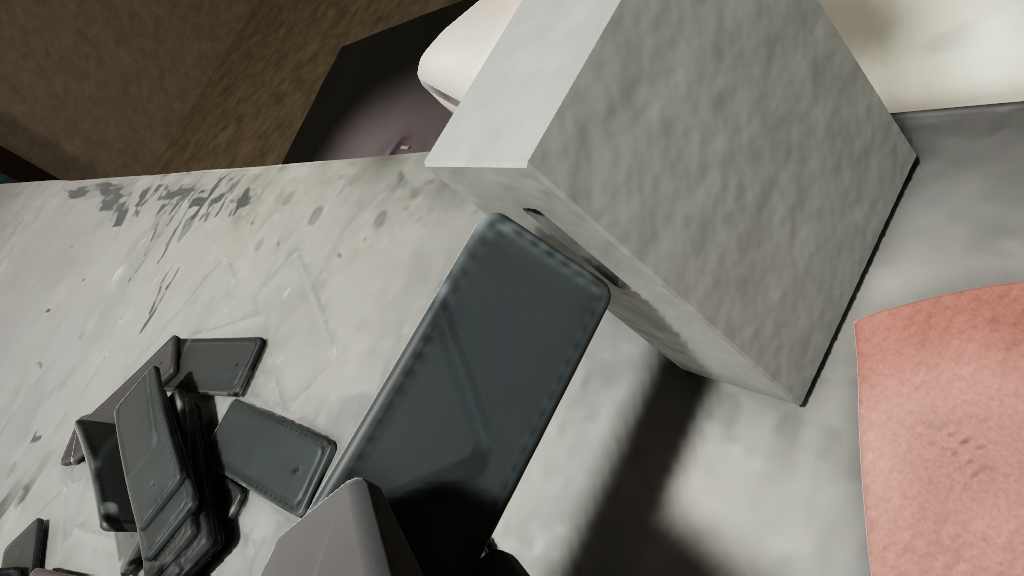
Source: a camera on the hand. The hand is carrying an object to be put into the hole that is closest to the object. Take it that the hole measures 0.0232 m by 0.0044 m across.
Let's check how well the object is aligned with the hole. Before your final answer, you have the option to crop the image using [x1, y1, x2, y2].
[330, 96, 810, 576]
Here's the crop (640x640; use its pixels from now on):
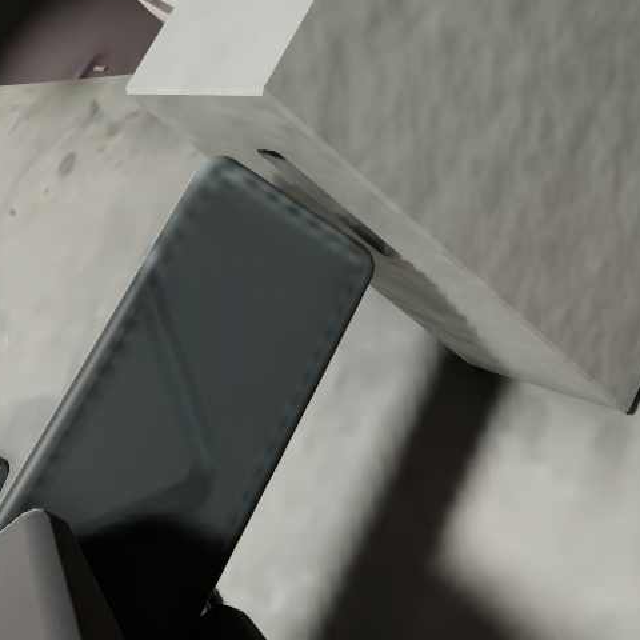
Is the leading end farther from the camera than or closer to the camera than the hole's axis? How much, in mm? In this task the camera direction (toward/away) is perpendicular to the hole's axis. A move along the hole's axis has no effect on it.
4.3 mm closer
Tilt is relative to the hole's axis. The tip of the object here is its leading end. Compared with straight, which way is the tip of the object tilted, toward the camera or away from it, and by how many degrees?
Away from the camera, 5°
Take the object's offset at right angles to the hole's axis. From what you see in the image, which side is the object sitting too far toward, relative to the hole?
The left
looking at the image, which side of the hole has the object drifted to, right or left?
left
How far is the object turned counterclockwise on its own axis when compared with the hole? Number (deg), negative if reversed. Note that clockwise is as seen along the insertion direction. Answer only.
21
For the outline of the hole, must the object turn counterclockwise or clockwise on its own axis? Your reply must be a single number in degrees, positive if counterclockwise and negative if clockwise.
-21
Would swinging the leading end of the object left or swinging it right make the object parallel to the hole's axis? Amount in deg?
0 degrees
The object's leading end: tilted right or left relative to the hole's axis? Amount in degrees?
0 degrees
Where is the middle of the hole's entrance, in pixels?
(333, 207)
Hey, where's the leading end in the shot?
(297, 203)
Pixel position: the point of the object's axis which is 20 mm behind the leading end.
(207, 366)
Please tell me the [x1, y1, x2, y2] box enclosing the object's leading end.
[213, 146, 379, 257]
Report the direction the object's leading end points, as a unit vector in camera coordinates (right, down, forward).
[0.47, -0.84, 0.27]
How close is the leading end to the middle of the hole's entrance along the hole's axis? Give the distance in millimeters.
2.8 mm
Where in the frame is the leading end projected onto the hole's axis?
(322, 228)
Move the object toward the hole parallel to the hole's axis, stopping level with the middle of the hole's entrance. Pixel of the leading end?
(309, 181)
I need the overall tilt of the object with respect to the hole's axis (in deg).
5
